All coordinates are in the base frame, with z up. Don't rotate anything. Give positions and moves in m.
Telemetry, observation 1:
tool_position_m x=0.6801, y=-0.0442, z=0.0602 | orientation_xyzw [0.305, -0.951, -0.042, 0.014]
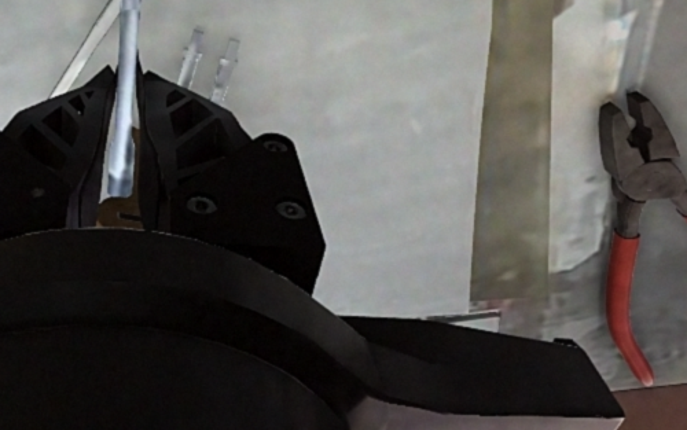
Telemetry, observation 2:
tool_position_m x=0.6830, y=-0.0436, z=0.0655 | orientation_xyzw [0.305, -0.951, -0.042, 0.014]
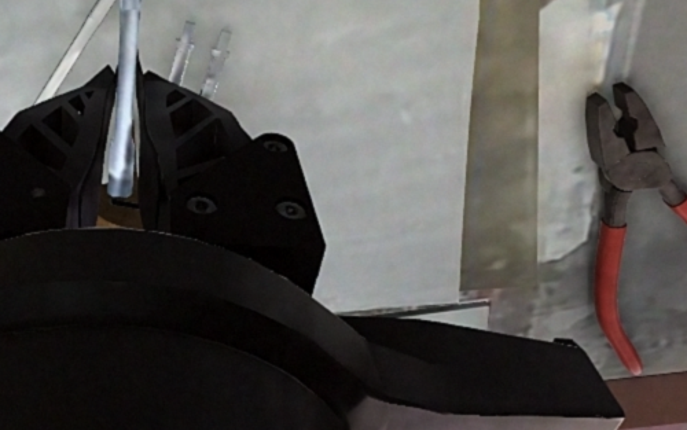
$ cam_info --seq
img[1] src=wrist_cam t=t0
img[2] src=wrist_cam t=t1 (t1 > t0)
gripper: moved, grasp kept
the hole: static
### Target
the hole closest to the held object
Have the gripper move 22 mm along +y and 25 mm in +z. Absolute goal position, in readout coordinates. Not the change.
x=0.6830, y=-0.0216, z=0.0905
